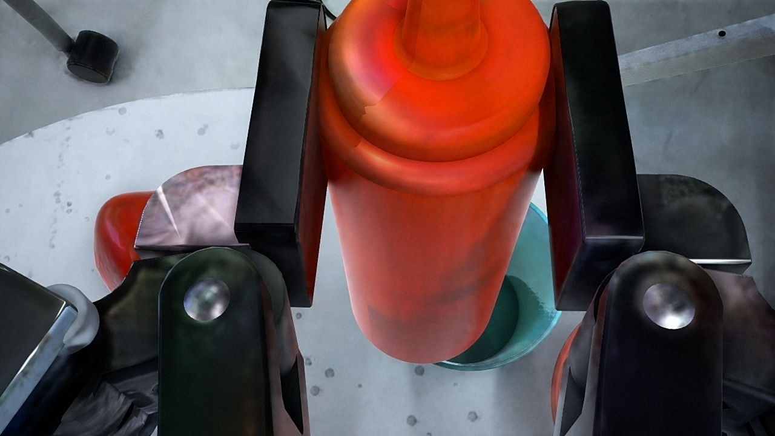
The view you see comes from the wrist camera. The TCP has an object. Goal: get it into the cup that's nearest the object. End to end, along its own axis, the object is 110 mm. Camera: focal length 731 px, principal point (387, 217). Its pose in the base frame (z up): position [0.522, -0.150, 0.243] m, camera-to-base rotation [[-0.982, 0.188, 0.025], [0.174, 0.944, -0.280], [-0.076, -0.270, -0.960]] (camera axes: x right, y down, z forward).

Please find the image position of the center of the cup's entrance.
(468, 272)

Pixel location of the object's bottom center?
(422, 293)

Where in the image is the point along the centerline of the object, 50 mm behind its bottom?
(434, 215)

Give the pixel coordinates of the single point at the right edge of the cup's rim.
(564, 271)

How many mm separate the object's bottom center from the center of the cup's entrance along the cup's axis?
Unclear when looking along the axis: probably 0 to 9 mm. A side view would help.

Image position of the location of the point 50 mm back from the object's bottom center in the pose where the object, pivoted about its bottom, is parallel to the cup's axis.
(413, 244)

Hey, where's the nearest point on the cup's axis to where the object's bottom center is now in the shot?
(469, 269)

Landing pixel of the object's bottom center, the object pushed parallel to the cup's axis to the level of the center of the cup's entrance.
(422, 296)

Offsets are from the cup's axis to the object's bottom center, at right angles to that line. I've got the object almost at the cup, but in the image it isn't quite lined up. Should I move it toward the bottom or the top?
top

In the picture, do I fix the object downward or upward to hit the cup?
Fix it upward in the picture.

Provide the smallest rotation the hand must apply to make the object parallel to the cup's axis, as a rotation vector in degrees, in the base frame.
[-5, 5, 0]

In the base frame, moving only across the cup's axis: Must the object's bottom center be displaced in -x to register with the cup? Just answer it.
yes

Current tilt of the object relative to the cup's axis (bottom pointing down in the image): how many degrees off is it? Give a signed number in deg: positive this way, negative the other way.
6

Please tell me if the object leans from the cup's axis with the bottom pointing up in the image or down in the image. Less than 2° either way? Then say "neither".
down

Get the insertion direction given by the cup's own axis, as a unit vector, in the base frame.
[0.00, 0.00, -1.00]

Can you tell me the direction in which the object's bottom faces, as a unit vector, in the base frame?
[0.09, 0.09, -0.99]

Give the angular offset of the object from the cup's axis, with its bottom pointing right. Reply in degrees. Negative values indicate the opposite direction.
-4

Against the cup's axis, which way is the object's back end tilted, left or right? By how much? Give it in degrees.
right, 4°
